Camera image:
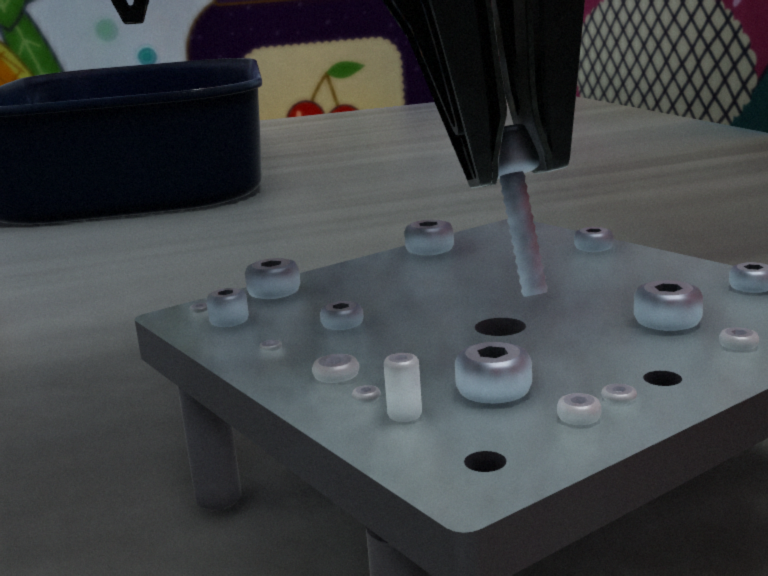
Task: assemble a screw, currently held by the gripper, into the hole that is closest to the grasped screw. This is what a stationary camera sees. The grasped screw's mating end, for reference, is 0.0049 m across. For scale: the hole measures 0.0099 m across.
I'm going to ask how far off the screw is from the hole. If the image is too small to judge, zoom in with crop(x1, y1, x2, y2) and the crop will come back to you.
crop(370, 130, 660, 420)
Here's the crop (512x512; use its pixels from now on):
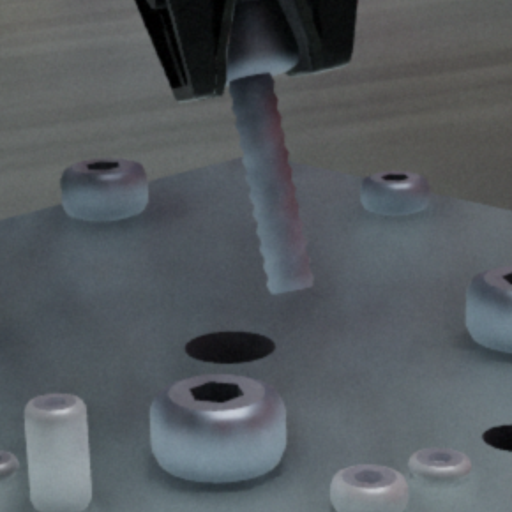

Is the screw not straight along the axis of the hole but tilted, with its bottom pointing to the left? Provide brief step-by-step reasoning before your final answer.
Bottom at x=292, y=290
30 mm back along its center line: x=236, y=13
If it were straight, that would be at x=286, y=7
The difference has a component of 49.0 px to the left
At about 9.8 px/mm, that's 49.0 / 9.8 = 5.0 mm
Its tail end leans asin(5.0 / 30) = 10° that way, so its bottom points to the right
Answer: no

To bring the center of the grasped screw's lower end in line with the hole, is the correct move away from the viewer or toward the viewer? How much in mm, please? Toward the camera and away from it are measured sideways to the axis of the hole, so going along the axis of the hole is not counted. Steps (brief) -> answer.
Bottom at x=292, y=290, hole at x=229, y=347
Gap along the axis ≈ 7.9 mm
Pushed straight in, it lands at x=293, y=359
Its miss has a component of 14.0 px toward the viewer
Scale that way ≈ 3.32 px/mm
Offset = 14.0 / 3.32 = 4.2 mm
Answer: 4.2 mm away

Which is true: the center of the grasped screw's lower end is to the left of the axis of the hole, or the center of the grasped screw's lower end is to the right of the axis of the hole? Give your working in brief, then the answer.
Bottom at x=292, y=290, hole at x=229, y=347
Gap along the axis ≈ 7.9 mm
Pushed straight in, it lands at x=293, y=359
Its miss has a component of 63.4 px to the right
Scale that way ≈ 9.26 px/mm
Offset = 63.4 / 9.26 = 6.8 mm
Answer: right

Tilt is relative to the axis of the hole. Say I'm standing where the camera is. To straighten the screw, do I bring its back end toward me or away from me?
Toward

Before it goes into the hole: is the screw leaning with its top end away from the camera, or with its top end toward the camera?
away

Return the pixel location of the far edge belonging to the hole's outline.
x=230, y=331

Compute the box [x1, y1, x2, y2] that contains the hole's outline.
[184, 331, 275, 363]

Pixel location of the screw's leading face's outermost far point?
x=292, y=289

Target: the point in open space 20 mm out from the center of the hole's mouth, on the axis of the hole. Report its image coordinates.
x=223, y=172

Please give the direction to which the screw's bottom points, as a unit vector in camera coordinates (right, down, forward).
[0.19, 0.98, -0.01]
